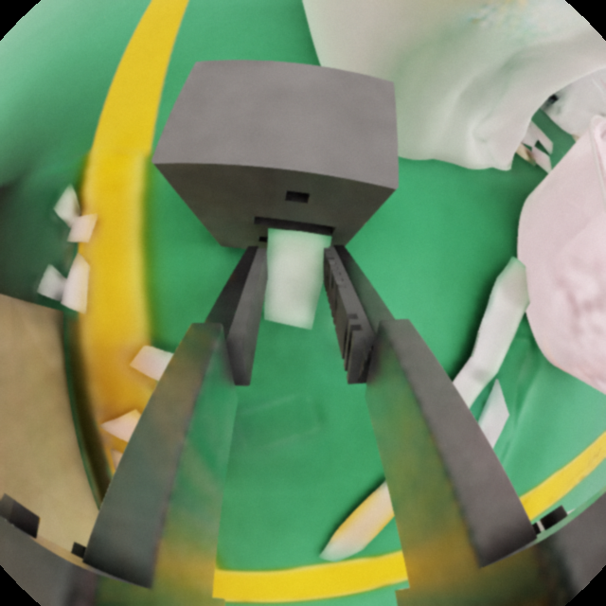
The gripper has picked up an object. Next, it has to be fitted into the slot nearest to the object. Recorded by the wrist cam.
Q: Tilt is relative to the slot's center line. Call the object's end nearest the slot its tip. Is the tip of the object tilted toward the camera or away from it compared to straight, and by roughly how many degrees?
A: Toward the camera, 12°
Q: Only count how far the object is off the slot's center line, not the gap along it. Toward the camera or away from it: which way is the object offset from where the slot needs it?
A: Away
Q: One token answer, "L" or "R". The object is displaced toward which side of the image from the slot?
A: R
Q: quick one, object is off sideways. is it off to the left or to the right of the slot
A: to the right
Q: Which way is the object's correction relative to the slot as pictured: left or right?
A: Left
